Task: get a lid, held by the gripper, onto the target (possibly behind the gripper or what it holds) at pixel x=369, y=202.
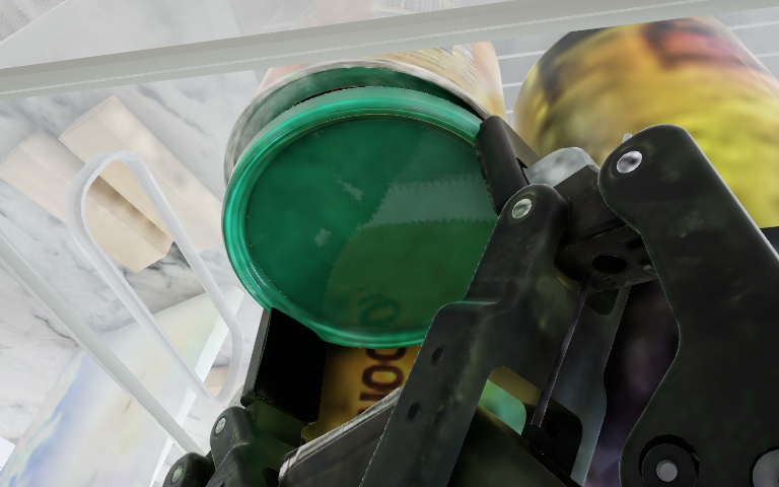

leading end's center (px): (378, 231)
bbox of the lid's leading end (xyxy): [226, 86, 530, 333]
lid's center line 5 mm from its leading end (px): (378, 242)
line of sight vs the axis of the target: 41°
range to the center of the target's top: 15.4 cm
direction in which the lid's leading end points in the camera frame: [-0.01, -0.62, 0.79]
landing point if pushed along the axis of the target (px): (381, 215)
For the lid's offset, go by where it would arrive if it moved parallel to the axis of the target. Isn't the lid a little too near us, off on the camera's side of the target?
No
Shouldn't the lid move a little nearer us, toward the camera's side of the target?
Yes
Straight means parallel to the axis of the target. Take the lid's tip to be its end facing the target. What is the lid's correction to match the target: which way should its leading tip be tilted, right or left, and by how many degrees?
Right, 4 degrees
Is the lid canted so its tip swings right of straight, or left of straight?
Left
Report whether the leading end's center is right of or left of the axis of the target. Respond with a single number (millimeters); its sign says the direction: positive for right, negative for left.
4
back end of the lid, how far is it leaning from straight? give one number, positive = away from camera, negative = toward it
-7°
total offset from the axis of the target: 6 mm
